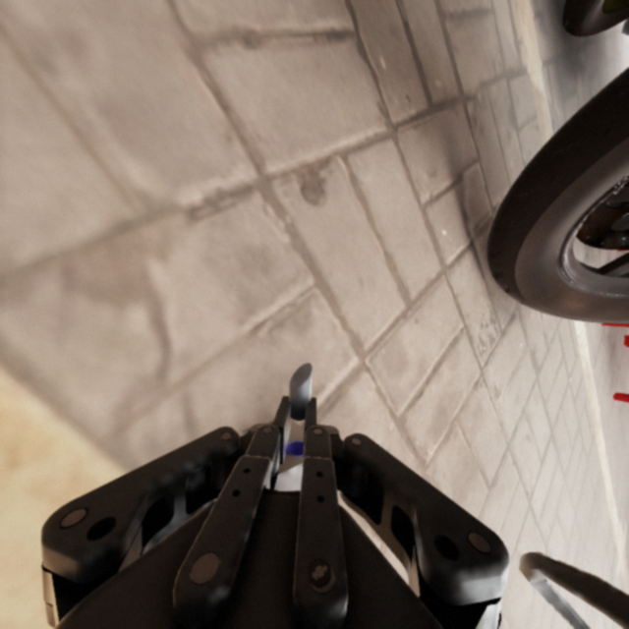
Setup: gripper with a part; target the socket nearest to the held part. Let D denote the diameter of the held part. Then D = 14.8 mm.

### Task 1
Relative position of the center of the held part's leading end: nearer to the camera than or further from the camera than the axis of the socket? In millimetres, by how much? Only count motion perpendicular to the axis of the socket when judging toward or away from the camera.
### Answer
1.6 mm nearer
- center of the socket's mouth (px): [298, 448]
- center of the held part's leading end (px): [298, 415]
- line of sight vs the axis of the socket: 59°

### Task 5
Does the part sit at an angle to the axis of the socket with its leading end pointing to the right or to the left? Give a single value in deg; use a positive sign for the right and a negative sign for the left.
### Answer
0
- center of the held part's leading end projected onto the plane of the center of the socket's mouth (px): [297, 449]
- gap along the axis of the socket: 23.1 mm
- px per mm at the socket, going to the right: 1.4

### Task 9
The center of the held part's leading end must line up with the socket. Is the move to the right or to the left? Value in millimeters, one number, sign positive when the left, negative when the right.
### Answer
-0.5
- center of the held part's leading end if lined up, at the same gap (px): [299, 414]

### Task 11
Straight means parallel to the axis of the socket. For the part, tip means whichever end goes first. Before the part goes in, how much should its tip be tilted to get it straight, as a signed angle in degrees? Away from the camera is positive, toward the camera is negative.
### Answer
-10°

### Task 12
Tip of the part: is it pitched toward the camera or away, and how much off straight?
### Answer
Away, 10°
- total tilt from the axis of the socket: 10°
